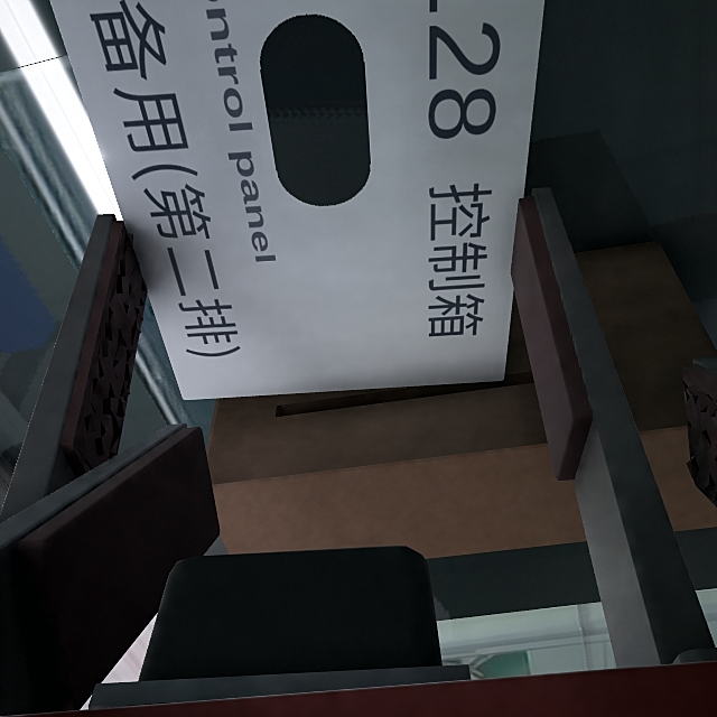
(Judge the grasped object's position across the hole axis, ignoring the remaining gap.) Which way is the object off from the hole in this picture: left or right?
left

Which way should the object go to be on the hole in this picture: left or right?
right

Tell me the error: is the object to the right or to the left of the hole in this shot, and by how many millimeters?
To the left, 22.8 millimeters

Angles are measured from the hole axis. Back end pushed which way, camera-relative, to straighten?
Away from the camera.

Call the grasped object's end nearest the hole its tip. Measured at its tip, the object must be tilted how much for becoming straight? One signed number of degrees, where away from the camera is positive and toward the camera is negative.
-7°

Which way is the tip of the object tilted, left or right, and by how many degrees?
Left, 6 degrees
